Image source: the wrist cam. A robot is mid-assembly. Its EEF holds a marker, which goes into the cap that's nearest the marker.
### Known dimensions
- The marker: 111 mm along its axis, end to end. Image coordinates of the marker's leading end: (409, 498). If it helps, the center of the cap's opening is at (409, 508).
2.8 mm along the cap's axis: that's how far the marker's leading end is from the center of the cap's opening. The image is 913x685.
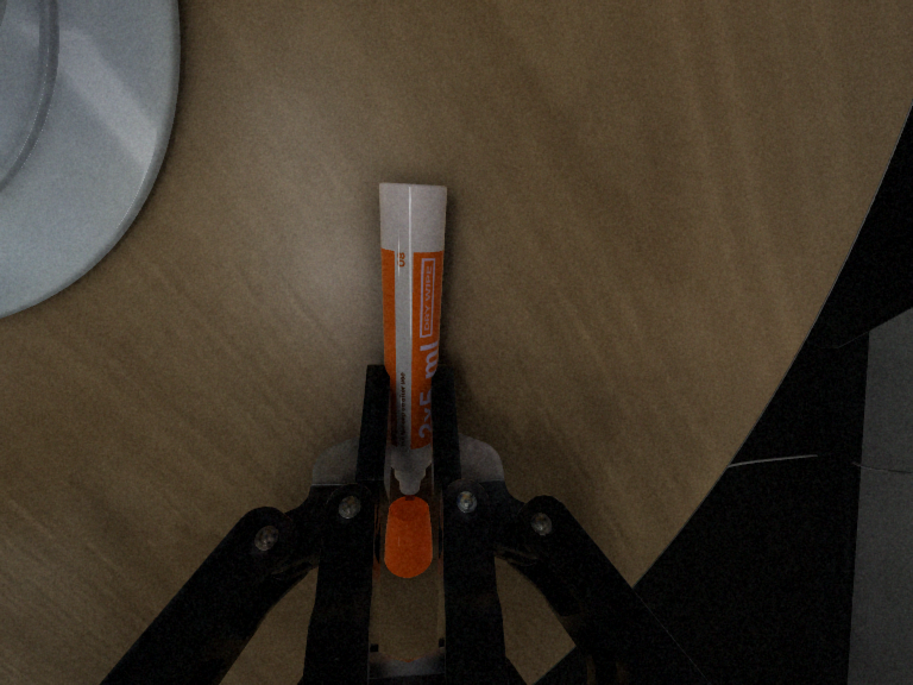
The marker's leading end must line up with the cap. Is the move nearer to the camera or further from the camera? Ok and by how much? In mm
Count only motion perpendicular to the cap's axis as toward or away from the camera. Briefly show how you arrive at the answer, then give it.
Leading end at (409, 498), cap at (409, 508)
Gap along the axis ≈ 2.8 mm
Pushed straight in, it lands at (409, 504)
Its miss has a component of 3.8 px further from the camera
Scale that way ≈ 1.82 px/mm
Offset = 3.8 / 1.82 = 2.1 mm
Final answer: 2.1 mm nearer
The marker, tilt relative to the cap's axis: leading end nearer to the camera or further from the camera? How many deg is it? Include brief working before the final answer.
If it were straight, the marker would be seen about 51° from end-on
It's seen about 47° from end-on
Its rear end leans 51 - 47 = 4° nearer to the camera, so its leading end points further from the camera
Final answer: 4 deg further
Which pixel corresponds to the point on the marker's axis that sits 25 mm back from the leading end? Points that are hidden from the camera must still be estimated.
(410, 443)
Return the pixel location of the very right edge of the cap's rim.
(426, 508)
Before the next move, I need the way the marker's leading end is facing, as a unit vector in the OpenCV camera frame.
[-0.05, 0.93, 0.37]
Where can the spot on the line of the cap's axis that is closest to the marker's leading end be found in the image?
(409, 502)
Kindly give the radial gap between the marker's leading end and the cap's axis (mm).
2.1
